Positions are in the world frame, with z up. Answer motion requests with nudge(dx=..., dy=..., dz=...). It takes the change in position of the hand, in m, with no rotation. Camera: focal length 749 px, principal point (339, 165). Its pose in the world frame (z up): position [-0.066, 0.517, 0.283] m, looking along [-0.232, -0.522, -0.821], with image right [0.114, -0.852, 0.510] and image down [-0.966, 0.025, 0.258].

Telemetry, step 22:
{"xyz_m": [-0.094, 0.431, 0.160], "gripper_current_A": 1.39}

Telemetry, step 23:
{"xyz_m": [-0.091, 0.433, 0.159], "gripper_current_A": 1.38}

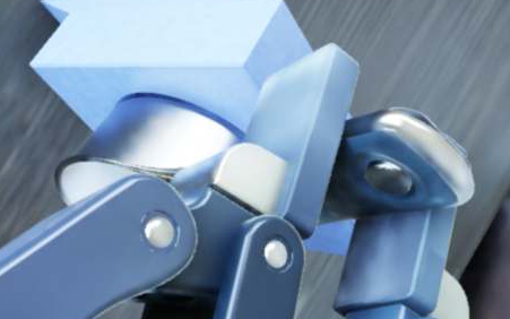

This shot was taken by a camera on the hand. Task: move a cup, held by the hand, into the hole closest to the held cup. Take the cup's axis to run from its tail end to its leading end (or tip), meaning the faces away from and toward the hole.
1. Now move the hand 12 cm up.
nudge(dx=0.000, dy=0.000, dz=0.120)
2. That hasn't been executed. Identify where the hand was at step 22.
[-0.094, 0.431, 0.160]
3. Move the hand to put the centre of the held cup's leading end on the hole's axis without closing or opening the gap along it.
nudge(dx=-0.002, dy=-0.001, dz=-0.002)
